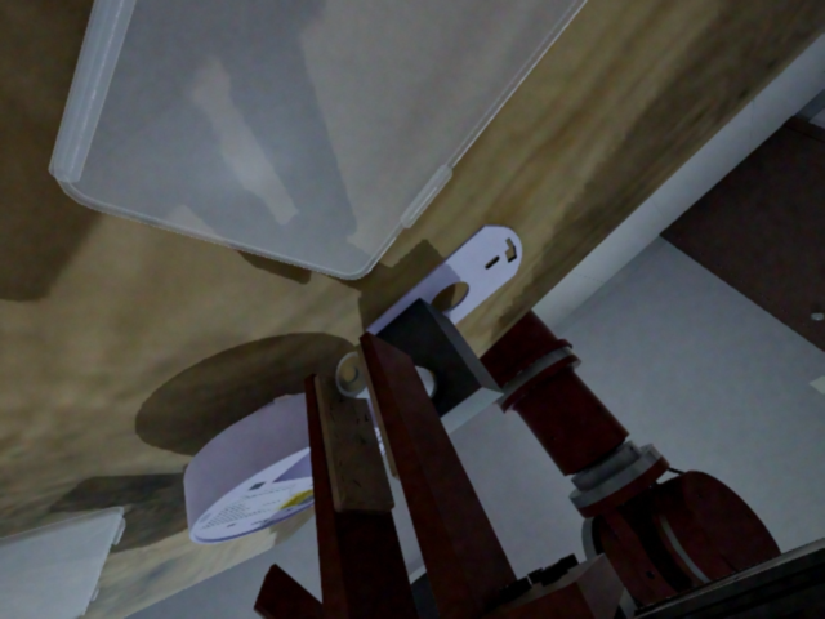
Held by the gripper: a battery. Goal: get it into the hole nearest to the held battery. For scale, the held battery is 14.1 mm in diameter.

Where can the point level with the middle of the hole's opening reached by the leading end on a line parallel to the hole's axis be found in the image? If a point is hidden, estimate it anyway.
(427, 385)
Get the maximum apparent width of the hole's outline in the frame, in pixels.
35
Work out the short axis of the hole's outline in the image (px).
31
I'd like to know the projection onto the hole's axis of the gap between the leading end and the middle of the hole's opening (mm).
4
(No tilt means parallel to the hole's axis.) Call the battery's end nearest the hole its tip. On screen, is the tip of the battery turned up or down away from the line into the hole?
up
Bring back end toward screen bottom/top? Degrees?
Toward screen top, 2°
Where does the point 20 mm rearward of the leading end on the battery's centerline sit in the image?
(399, 381)
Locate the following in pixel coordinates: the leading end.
(422, 384)
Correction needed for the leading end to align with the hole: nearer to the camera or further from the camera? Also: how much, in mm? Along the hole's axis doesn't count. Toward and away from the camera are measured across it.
0 mm
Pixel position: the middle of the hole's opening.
(426, 392)
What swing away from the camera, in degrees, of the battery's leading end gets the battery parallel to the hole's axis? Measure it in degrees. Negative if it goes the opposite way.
1
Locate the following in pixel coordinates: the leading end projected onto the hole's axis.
(422, 391)
